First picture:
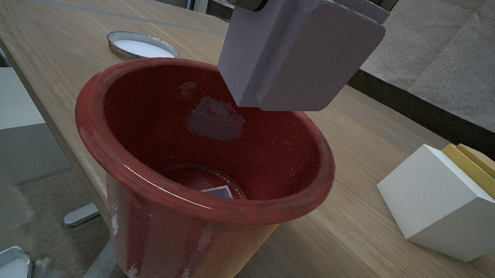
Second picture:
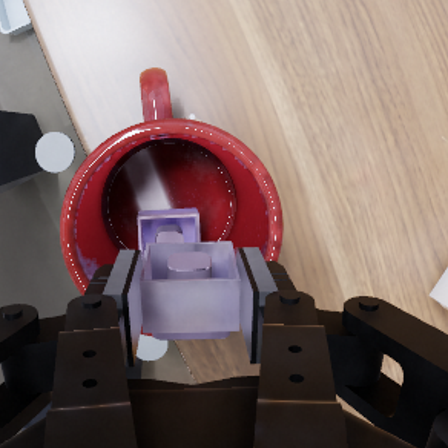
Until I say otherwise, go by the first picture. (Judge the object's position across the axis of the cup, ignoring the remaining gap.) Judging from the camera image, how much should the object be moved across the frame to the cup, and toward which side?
10 mm toward the left
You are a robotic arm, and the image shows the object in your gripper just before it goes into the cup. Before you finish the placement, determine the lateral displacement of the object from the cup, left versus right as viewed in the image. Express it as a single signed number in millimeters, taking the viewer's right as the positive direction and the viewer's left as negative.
+10 mm
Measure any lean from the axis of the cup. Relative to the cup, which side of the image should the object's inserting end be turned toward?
Right
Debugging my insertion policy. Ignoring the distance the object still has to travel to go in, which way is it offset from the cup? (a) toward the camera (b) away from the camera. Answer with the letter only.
a
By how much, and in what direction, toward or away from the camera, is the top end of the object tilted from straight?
8.7° toward the camera
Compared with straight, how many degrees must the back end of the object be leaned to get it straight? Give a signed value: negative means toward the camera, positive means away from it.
+8.7°
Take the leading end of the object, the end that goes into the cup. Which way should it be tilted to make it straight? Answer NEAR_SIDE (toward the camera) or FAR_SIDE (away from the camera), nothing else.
NEAR_SIDE
